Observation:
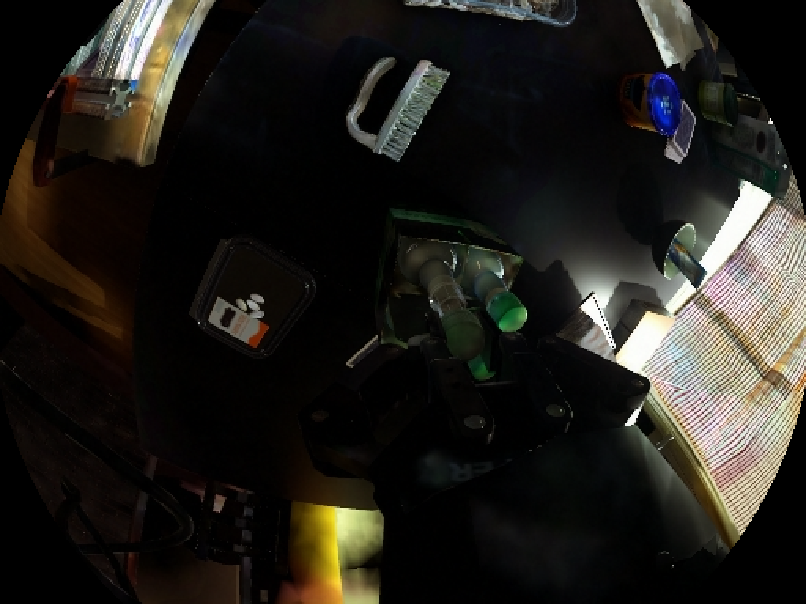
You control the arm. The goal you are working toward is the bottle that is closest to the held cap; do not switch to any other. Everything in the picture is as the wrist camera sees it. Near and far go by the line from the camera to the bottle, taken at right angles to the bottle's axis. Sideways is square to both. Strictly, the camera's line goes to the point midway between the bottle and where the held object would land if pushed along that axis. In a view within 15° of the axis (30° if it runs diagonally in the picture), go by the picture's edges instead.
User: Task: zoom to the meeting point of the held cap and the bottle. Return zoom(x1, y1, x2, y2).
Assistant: zoom(360, 250, 520, 410)
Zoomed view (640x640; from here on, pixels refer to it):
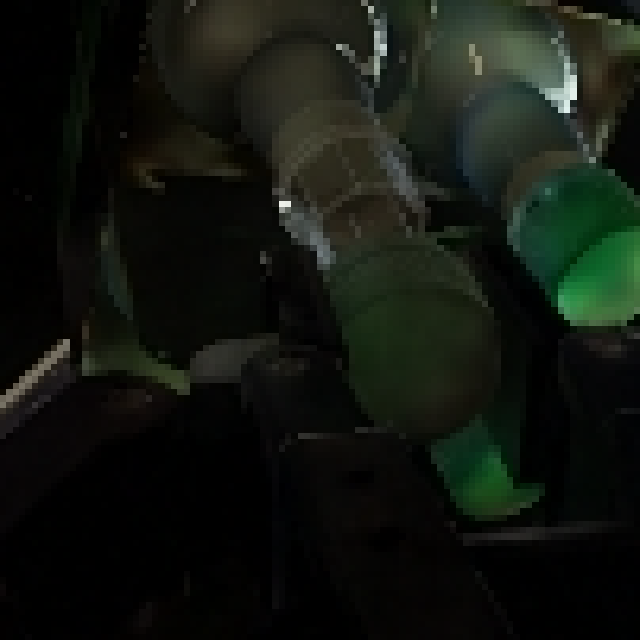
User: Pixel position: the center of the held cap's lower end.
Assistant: (390, 309)
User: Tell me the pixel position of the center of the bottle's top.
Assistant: (368, 233)
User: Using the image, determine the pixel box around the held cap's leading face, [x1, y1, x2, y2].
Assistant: [308, 232, 471, 382]
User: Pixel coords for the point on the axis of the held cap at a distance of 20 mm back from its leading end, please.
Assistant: (417, 372)
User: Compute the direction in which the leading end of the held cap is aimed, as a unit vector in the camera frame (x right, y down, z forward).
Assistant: [-0.01, -0.34, 0.94]
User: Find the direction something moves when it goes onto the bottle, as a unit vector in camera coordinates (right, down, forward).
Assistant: [-0.16, -0.57, 0.80]
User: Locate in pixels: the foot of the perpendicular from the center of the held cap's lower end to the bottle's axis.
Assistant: (403, 303)
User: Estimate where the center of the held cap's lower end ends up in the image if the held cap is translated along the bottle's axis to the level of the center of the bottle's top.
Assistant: (356, 238)
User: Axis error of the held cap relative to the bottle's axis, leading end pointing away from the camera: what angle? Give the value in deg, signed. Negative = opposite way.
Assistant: 18
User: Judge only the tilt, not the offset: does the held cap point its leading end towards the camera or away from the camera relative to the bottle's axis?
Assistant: away
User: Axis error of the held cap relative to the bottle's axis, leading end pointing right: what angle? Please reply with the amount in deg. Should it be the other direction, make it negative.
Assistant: 1
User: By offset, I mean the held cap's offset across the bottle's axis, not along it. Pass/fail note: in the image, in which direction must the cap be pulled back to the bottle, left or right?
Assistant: Right
